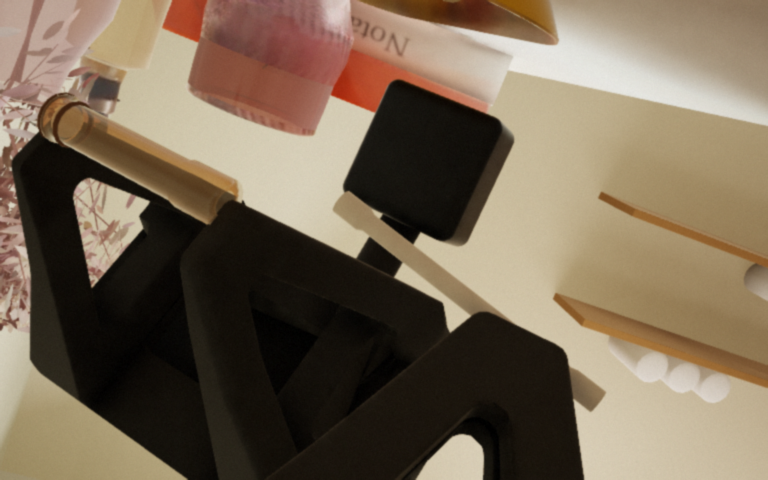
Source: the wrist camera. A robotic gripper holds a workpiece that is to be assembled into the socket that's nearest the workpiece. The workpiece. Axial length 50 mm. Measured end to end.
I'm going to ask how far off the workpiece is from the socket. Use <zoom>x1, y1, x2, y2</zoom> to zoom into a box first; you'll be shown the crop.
<zoom>80, 0, 510, 430</zoom>
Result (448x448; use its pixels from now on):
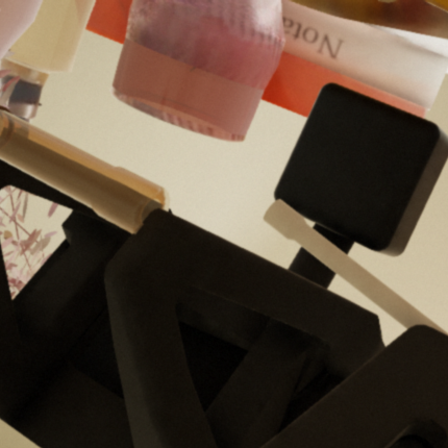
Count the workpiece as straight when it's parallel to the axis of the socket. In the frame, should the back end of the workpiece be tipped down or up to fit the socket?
up
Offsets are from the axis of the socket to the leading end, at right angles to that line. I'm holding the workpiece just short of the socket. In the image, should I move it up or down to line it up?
down
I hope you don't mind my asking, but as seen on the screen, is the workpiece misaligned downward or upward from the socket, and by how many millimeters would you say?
Upward, 8.0 mm
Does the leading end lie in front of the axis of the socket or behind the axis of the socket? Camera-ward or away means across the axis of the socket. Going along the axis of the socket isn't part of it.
in front
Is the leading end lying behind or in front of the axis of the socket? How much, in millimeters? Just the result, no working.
in front, 1.6 mm
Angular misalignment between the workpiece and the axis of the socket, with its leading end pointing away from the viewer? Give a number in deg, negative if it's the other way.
-11
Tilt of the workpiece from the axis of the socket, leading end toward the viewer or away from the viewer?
toward
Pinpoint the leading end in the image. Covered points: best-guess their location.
(271, 209)
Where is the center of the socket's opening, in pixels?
(150, 212)
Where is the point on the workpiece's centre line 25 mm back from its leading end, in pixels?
(399, 309)
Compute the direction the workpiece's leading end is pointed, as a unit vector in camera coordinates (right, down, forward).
[-0.77, -0.60, 0.22]
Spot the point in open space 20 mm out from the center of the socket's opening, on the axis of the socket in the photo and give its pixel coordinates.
(247, 255)
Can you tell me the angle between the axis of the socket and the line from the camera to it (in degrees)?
55 degrees
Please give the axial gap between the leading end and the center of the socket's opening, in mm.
21.4 mm
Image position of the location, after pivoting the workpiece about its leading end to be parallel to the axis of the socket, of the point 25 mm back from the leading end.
(415, 268)
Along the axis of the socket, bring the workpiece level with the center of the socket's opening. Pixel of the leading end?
(164, 165)
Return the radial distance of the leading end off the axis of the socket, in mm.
8.2 mm
